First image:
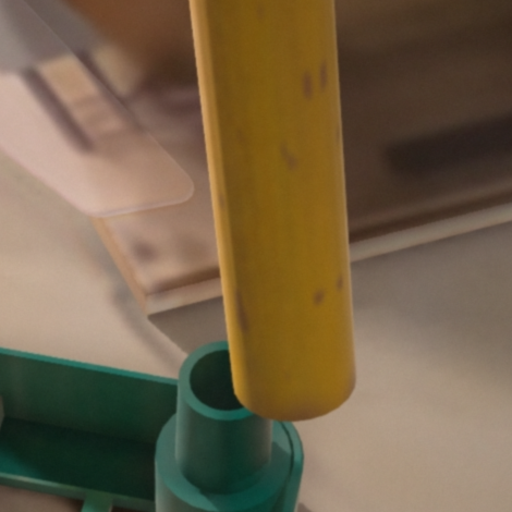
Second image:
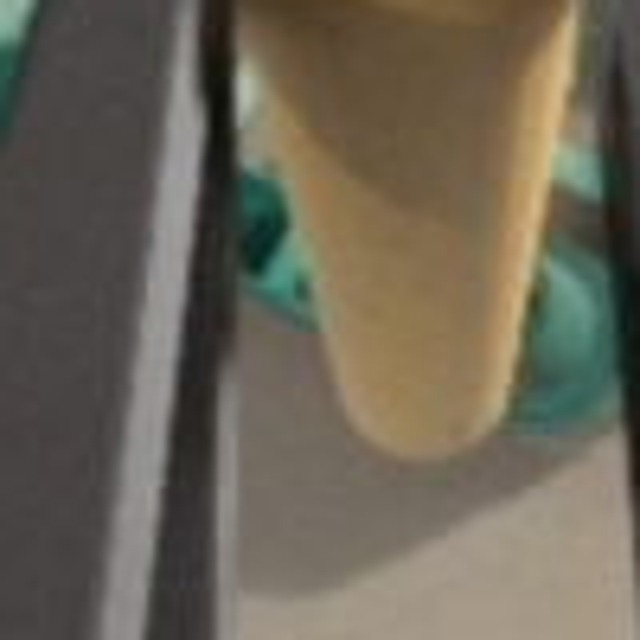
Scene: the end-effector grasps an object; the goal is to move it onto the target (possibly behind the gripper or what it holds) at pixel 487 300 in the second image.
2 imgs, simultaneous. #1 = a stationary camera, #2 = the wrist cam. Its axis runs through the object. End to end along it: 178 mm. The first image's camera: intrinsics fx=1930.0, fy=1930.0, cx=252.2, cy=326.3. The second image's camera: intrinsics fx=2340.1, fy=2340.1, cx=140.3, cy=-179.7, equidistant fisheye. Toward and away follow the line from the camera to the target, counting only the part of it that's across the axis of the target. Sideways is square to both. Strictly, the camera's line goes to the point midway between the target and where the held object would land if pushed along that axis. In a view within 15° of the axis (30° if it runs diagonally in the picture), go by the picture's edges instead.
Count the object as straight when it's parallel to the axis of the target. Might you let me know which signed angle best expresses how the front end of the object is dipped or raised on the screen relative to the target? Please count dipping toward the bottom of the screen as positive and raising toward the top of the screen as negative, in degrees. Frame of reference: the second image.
+9°
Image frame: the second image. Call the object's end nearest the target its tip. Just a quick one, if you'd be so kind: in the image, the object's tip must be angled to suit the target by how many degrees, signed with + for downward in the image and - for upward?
-9°
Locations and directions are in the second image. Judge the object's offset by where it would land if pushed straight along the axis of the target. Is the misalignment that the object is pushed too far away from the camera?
Yes
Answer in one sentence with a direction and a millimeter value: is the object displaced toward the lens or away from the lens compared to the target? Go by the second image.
It is displaced 1.1 mm away from the lens.
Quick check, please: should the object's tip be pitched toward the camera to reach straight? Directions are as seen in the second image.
Yes
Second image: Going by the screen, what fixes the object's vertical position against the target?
Bring it higher
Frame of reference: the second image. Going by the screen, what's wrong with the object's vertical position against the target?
It's low
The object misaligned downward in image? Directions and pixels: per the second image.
Yes
